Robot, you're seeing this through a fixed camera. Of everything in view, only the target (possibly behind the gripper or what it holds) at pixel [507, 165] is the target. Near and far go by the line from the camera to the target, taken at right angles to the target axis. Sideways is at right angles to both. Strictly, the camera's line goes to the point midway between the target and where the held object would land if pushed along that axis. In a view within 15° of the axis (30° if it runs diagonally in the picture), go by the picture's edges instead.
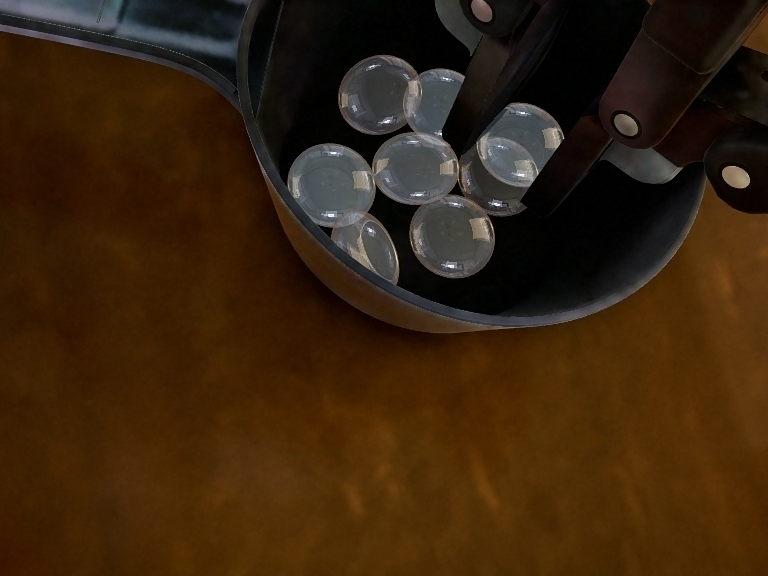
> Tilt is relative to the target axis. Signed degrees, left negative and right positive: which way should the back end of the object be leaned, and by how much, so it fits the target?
+4°
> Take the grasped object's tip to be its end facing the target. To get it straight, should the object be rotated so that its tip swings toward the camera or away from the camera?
Toward the camera
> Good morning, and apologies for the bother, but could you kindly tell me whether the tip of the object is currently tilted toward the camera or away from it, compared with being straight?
Away
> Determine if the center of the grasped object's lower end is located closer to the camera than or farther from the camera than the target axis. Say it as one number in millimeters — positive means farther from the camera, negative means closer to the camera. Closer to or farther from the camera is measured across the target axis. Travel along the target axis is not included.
0.5
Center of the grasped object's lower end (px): (516, 152)
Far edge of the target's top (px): (520, 148)
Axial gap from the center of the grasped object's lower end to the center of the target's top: 5.4 mm
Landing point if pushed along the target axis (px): (507, 163)
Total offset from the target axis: 0.5 mm
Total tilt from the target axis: 5 degrees
